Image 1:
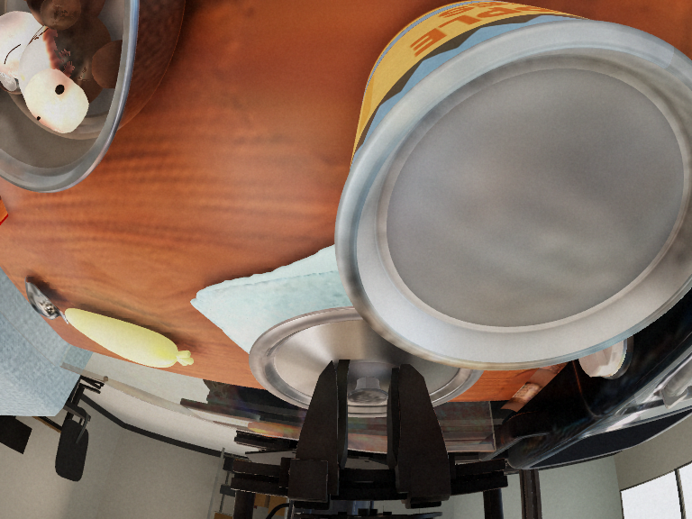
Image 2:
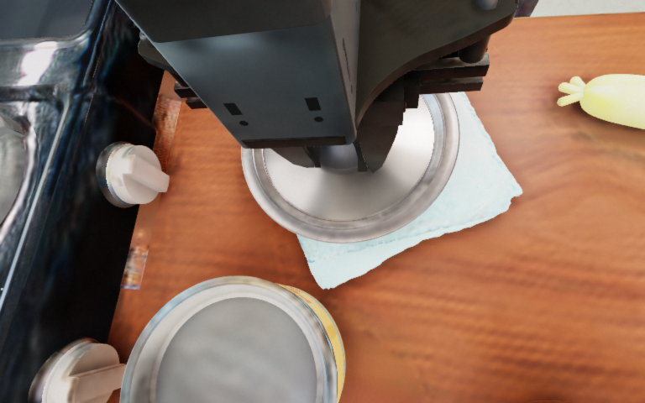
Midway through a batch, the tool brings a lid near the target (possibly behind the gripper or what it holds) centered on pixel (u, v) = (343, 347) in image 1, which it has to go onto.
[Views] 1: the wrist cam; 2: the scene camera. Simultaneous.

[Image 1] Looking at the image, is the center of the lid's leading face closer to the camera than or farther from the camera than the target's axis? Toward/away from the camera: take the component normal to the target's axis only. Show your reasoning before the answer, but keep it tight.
Image 1: leading end at (368, 371), target at (343, 347)
Image 2: leading end at (344, 137), target at (369, 146)
Let g be the gap along the axis, d the offset away from image 1's camera, and s the offset to the right in image 1
s ≈ 11.6 mm
In image 1 it looks 9.6 mm out along the axis: 0.87 g + 0.5 d - 0.02 s = 9.6
In image 2 it looks 4.3 mm out along the axis: 0.45 g + 0.89 d + 0.08 s = 4.3
Solving: g = 12.9 mm, d = -2.7 mm
=> closer
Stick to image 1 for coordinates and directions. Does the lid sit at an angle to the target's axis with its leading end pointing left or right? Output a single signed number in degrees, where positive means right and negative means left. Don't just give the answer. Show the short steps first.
Leading end at (368, 371)
10 mm back along its center line: (368, 392)
If it were straight, that would be at (366, 393)
The difference has a component of 1.3 px right
At about 2.42 px/mm, that's 1.3 / 2.42 = 0.5 mm
Its tail end leans asin(0.5 / 10) = 3° that way, so its leading end points left
=> -3
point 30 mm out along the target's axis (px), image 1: (337, 408)
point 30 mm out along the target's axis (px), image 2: (369, 113)
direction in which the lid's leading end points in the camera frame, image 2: [0.20, 0.28, 0.94]
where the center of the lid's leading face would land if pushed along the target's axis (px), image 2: (346, 149)
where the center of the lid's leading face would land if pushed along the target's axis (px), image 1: (369, 346)
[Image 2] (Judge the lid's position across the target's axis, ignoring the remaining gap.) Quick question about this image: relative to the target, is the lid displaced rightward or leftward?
It's displaced leftward.
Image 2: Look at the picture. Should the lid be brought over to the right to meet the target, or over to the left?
right
